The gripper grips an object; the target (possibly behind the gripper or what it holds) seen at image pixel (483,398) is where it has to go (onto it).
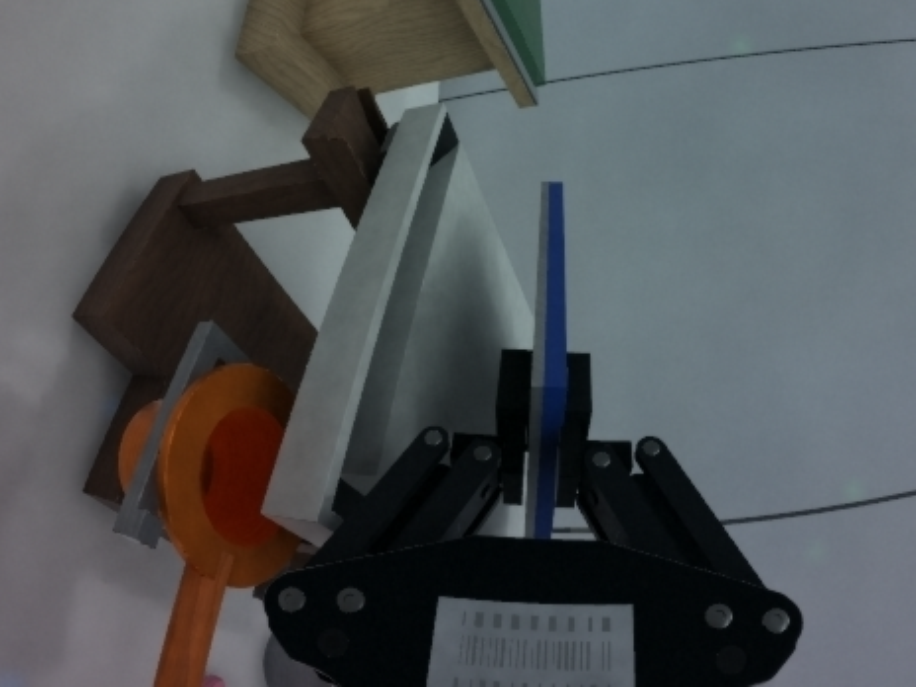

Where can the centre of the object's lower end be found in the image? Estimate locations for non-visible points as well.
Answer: (532, 399)

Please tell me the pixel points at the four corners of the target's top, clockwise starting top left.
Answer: (444, 99), (545, 346), (519, 629), (317, 524)

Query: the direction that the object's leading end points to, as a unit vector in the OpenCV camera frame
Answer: [-1.00, -0.04, 0.05]

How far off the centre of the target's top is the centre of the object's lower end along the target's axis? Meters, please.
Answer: 0.0202 m

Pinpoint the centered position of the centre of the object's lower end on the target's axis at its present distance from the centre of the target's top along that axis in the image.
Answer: (541, 395)

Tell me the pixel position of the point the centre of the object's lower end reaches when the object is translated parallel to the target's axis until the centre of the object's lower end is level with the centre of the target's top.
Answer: (470, 401)

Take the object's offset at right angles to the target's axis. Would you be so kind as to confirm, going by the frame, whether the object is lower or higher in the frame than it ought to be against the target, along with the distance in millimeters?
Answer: Lower, 1.1 mm

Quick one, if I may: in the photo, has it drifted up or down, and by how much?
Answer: Down, 1.1 mm

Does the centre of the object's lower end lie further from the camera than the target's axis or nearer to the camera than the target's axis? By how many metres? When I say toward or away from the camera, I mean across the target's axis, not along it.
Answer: 0.0124 m nearer

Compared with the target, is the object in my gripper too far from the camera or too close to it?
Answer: It's too close to the camera.

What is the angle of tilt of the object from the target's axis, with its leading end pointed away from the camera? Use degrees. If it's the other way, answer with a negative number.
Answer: -14.2

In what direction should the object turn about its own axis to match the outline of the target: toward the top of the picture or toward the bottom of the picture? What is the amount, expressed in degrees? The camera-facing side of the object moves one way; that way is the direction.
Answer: 16.3 degrees down

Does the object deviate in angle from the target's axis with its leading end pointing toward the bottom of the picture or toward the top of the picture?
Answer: up

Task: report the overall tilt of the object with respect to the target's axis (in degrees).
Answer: 15.1
